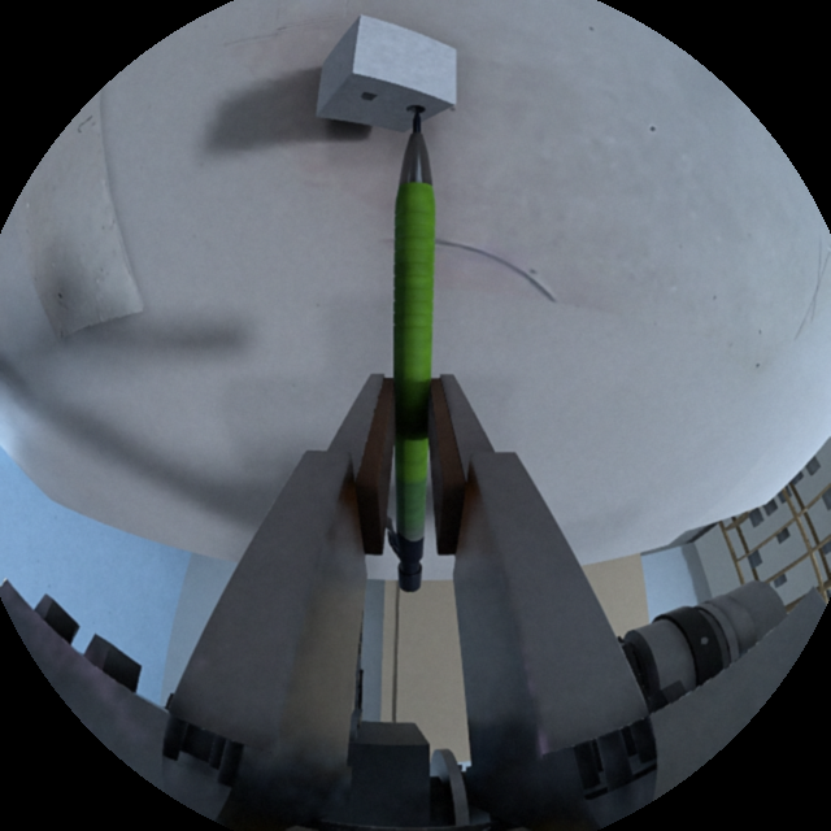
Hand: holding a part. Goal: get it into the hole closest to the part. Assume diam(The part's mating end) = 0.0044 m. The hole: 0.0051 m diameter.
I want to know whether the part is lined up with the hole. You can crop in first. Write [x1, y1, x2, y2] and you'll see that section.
[350, 70, 490, 210]
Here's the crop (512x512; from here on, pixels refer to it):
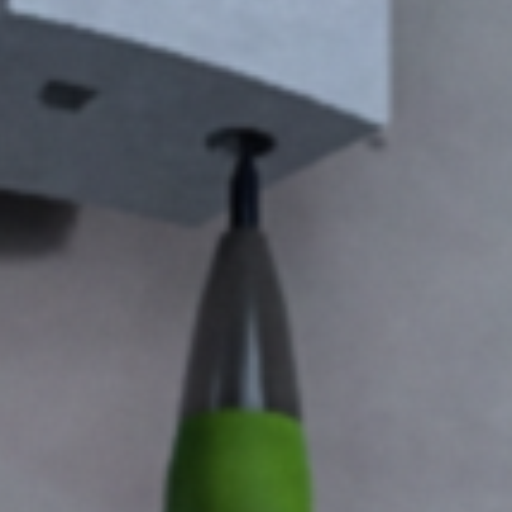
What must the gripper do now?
Move the part 4.0 mm away from the camera. Then push it straight in.
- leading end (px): (246, 147)
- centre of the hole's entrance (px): (240, 143)
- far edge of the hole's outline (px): (240, 158)
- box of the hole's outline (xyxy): [204, 127, 276, 158]
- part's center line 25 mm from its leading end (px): (237, 454)
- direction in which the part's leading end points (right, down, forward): [0.02, -0.91, -0.41]
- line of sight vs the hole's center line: 59.4°
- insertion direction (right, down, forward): [0.03, -0.90, -0.43]
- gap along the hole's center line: 2.8 mm
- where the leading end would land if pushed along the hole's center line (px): (247, 118)
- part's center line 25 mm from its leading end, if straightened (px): (234, 457)
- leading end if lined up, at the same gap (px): (239, 172)
